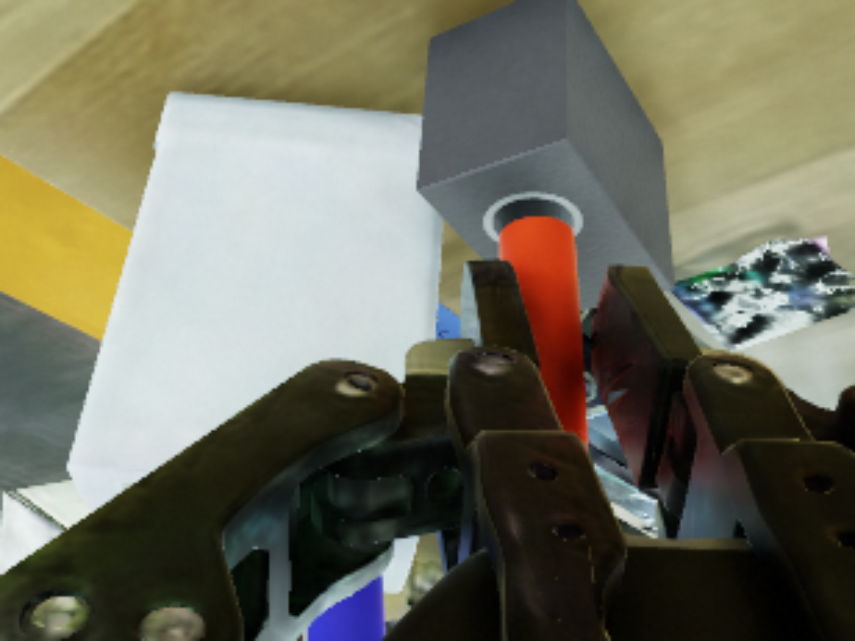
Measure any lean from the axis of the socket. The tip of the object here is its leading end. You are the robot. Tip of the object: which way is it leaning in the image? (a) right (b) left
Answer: b

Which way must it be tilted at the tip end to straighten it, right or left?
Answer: right

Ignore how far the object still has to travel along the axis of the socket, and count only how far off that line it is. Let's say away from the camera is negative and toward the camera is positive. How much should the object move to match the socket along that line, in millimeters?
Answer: -4 mm

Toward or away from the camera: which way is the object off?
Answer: Toward the camera

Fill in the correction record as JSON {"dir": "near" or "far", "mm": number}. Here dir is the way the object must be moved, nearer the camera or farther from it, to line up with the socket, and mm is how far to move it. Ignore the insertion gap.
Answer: {"dir": "far", "mm": 4}
